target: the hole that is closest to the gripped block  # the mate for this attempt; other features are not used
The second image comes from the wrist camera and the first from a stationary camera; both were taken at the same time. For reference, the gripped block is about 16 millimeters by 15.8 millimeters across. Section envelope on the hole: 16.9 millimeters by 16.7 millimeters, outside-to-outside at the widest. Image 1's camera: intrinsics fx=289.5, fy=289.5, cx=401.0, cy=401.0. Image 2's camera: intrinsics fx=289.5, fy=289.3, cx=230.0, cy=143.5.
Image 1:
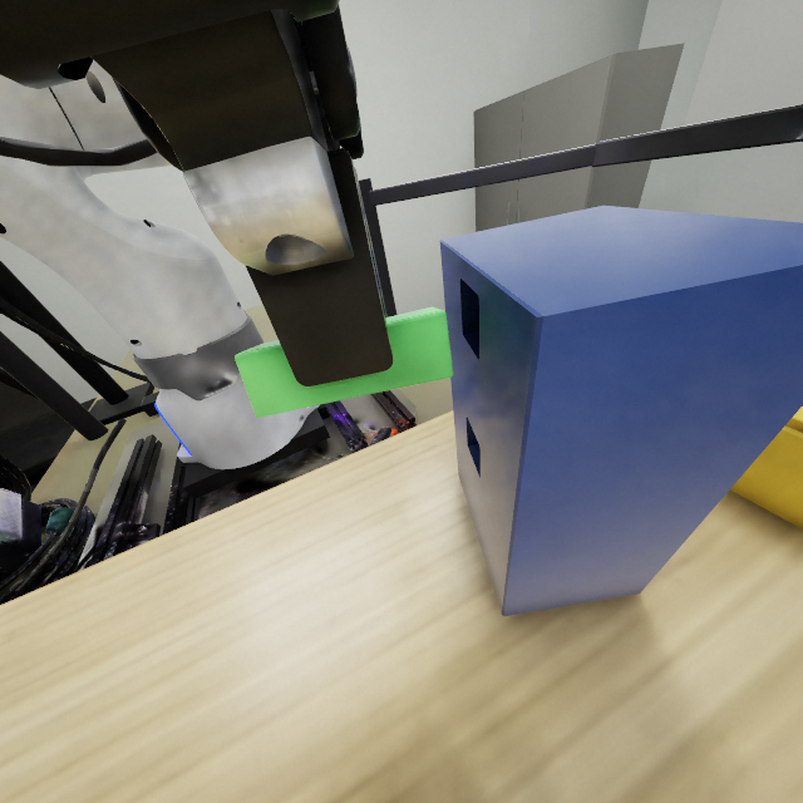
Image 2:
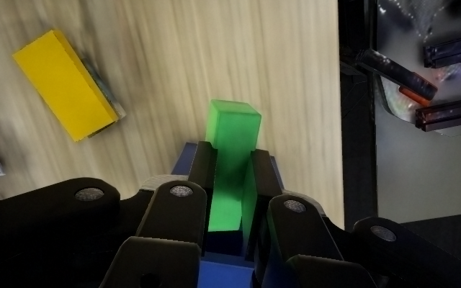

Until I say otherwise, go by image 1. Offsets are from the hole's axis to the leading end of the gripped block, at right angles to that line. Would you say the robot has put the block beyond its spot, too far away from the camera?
No
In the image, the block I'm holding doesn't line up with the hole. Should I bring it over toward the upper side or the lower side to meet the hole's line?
upper
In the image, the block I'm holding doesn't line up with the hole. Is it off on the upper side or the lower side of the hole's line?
lower
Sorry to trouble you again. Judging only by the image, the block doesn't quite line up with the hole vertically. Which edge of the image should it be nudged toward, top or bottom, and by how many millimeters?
Top, 4 mm
